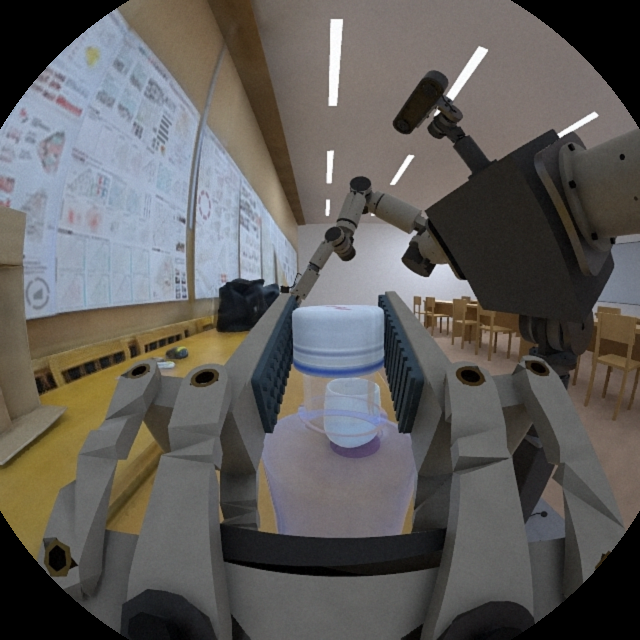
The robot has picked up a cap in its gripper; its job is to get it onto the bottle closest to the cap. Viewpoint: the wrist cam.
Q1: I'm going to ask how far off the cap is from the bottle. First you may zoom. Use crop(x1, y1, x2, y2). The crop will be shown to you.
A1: crop(240, 280, 400, 440)
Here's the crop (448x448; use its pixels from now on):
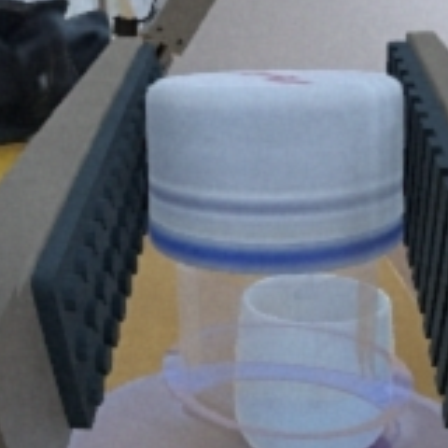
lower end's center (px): (276, 233)
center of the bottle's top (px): (276, 254)
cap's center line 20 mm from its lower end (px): (274, 83)
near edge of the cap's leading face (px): (277, 276)
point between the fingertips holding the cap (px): (275, 102)
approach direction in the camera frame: [0.03, 0.99, 0.11]
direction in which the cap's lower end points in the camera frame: [0.03, 0.99, 0.12]
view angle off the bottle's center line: 72°
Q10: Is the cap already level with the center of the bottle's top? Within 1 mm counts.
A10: no
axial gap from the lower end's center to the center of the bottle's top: 3 mm
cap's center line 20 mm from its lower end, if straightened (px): (274, 83)
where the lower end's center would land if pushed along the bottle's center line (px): (277, 258)
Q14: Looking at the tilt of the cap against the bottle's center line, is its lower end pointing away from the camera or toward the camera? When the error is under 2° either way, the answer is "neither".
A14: neither
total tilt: 0°
